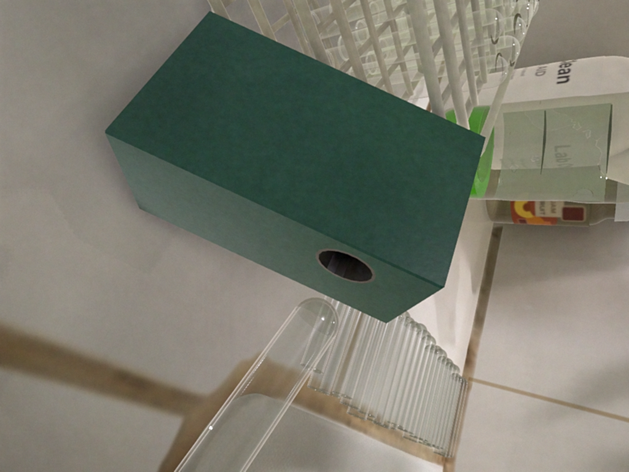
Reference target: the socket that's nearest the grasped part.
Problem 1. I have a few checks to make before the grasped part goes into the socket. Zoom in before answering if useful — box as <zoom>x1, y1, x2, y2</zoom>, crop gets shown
<zoom>130, 92, 510, 472</zoom>
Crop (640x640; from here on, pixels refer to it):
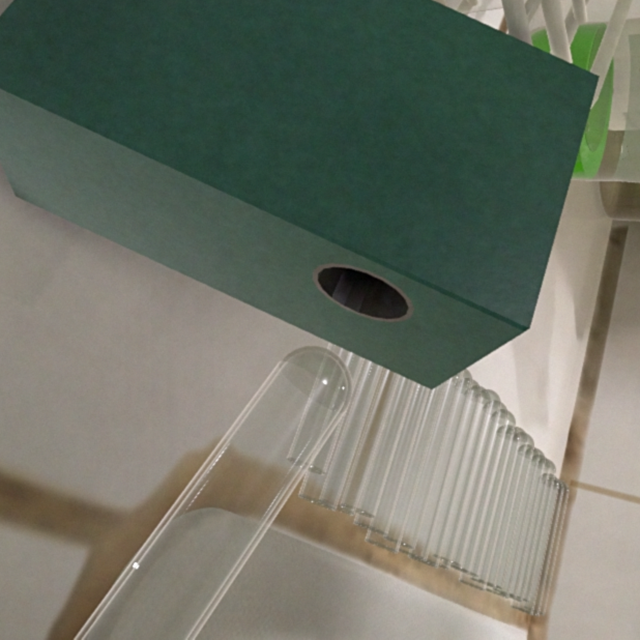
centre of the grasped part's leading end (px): [334, 354]
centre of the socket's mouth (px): [362, 293]
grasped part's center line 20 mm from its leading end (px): [249, 476]
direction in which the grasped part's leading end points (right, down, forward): [0.57, -0.72, 0.41]
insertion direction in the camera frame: [0.38, -0.81, 0.44]
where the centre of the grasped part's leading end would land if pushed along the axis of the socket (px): [356, 302]
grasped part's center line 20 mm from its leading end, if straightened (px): [277, 492]
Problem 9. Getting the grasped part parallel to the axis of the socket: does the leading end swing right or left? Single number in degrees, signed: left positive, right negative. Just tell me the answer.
12
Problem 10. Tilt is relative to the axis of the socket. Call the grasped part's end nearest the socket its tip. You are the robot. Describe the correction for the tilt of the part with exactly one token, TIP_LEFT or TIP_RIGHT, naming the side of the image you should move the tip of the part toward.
TIP_LEFT
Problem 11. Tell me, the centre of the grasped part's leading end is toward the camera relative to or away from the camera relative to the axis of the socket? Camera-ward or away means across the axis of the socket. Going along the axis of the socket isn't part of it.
away
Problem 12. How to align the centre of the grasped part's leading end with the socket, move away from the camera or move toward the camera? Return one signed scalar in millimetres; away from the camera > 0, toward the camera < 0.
-3.5
